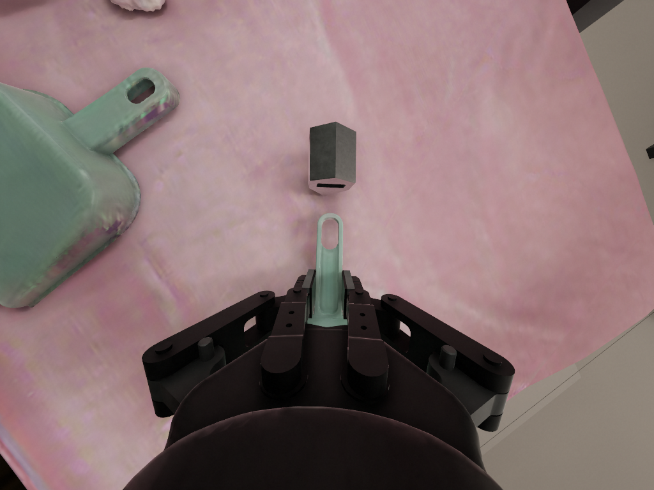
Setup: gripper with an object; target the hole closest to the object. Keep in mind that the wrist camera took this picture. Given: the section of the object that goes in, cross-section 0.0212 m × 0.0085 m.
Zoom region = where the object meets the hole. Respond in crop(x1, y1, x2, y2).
crop(270, 150, 440, 320)
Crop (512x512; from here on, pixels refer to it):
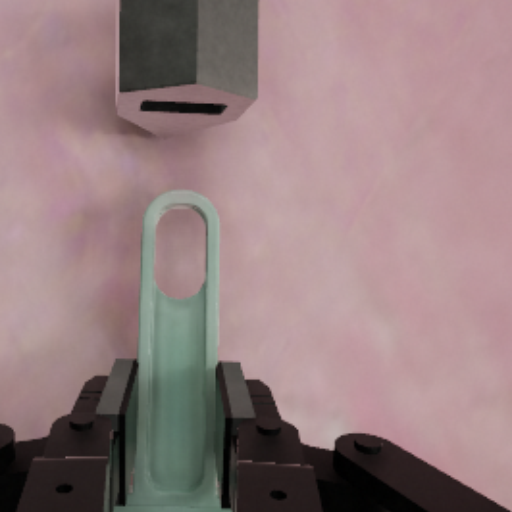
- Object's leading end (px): [181, 191]
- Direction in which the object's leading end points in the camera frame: [0.02, -1.00, 0.02]
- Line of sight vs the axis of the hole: 74°
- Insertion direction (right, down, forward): [0.01, -1.00, -0.02]
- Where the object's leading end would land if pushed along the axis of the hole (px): [182, 111]
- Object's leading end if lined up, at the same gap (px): [182, 189]
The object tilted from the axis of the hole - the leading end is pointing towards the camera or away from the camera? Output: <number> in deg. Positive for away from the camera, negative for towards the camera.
+2
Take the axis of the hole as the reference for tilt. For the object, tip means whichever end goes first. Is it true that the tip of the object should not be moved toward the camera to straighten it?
No
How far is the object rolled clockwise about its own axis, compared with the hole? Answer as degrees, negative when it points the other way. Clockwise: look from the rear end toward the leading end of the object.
-9
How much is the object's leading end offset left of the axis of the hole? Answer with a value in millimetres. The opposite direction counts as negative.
0
